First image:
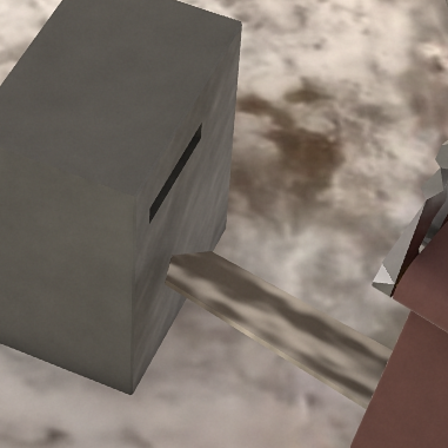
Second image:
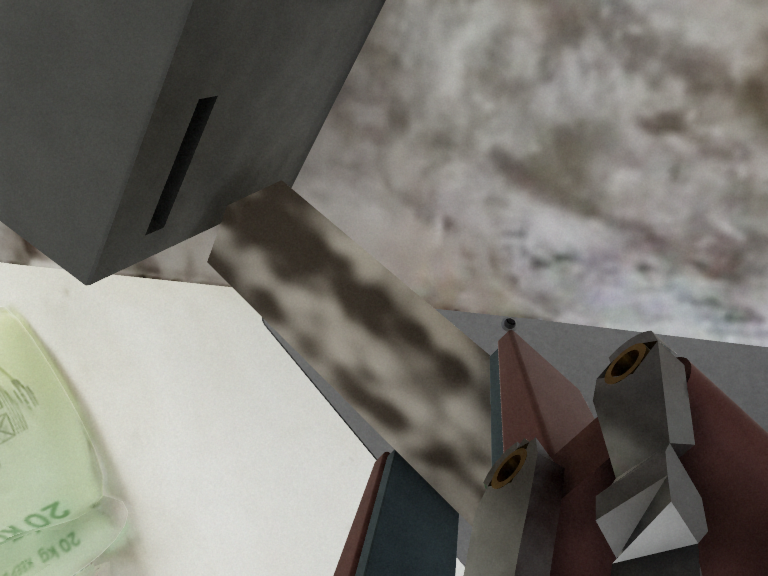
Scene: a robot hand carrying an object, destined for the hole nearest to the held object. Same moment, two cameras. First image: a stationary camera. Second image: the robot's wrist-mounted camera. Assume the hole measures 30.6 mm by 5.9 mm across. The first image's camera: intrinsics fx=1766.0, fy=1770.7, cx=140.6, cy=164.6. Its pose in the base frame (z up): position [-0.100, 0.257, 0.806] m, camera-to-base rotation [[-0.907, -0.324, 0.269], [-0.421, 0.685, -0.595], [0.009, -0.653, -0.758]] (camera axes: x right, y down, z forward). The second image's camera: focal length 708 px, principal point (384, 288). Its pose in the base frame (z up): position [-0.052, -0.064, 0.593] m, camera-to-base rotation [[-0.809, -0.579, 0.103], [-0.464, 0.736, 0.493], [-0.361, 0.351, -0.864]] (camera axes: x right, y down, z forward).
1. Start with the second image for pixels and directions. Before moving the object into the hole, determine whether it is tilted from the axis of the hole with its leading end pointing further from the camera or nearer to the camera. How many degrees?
7.4° nearer
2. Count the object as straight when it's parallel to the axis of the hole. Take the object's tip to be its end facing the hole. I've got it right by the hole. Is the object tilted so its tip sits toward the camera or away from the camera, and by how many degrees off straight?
Tip toward the camera, 7.4°
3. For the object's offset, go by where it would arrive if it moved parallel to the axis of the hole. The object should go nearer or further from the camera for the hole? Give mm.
Nearer, 20.8 mm.
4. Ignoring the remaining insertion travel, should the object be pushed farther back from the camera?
No.
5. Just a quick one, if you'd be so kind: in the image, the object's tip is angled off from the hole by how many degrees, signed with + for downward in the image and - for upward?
-6.8°
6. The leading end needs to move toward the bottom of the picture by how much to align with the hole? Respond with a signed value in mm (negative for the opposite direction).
-0.5
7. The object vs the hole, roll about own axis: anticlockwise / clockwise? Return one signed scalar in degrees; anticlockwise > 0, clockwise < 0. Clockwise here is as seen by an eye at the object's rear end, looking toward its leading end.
-27.4
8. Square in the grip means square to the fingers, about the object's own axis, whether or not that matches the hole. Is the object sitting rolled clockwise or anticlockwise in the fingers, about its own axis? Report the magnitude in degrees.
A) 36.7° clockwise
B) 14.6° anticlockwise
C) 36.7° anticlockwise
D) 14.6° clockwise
D
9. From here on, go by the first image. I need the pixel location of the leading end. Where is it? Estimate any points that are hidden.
(171, 257)
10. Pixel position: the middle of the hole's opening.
(176, 172)
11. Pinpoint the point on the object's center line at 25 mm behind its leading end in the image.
(258, 307)
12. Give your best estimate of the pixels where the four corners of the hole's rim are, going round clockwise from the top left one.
(202, 121), (201, 138), (149, 224), (149, 208)
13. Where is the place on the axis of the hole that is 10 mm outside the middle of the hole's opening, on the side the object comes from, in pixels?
(214, 186)
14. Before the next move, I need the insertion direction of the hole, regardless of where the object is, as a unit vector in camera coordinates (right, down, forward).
[-0.91, -0.32, 0.27]
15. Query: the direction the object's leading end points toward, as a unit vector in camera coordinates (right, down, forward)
[-0.82, -0.46, 0.33]
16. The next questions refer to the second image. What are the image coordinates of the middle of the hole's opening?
(180, 168)
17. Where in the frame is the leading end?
(227, 205)
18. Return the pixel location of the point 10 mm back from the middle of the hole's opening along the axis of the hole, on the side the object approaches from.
(221, 198)
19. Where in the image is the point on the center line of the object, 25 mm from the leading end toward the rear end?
(312, 283)
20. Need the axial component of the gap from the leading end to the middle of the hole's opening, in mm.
4.3
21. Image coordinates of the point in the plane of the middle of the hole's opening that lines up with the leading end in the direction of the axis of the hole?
(212, 194)
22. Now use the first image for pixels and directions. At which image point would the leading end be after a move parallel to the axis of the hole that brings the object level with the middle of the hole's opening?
(155, 251)
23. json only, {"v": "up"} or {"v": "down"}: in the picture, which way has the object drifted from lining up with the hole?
{"v": "down"}
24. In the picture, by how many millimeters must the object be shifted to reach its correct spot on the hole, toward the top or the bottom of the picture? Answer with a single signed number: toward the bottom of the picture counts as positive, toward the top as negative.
-19.6 mm
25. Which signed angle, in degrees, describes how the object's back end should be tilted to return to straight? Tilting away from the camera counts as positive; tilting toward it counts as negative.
+3.6°
